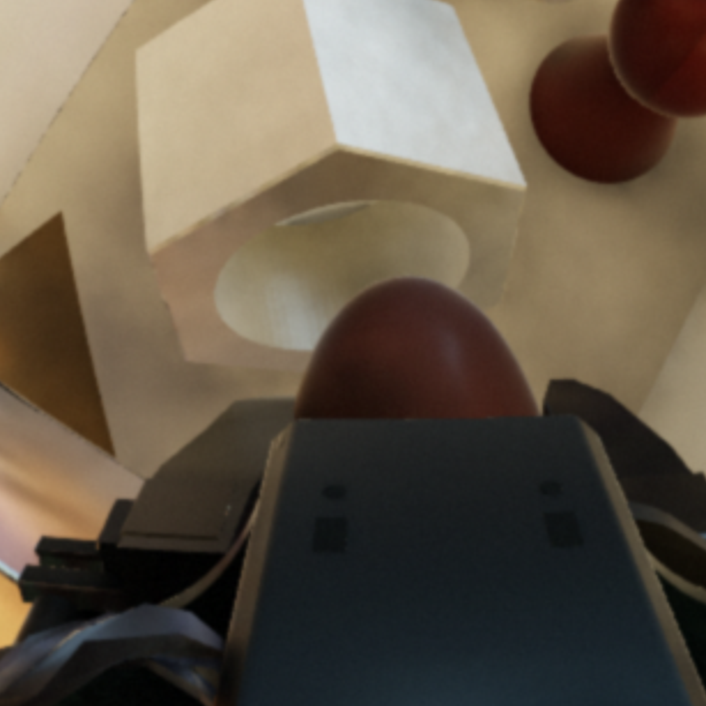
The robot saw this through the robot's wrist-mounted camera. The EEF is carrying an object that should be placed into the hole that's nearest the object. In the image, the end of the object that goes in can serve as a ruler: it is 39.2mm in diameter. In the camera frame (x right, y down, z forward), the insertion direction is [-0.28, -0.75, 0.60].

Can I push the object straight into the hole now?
Not yet. Tilt the object's rear end 10° right and 9° closer to the camera, pivoting on its leading end. Move the object 9.4 mm left and 7.0 mm farther from the camera. Then push it straight in.
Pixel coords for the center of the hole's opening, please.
(344, 283)
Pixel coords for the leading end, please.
(402, 281)
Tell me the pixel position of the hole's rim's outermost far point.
(363, 342)
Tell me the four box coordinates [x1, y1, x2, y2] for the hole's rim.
[215, 200, 468, 350]
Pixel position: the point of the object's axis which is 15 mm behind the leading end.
(409, 370)
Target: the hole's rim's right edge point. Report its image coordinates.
(469, 250)
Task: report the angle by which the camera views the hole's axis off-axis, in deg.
58
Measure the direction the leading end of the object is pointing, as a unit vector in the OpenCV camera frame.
[-0.11, -0.87, 0.48]
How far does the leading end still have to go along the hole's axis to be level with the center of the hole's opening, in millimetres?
6.9 mm
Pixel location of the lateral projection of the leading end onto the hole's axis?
(352, 317)
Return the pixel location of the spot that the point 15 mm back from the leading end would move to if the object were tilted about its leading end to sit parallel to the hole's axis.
(425, 361)
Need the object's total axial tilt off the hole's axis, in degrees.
14
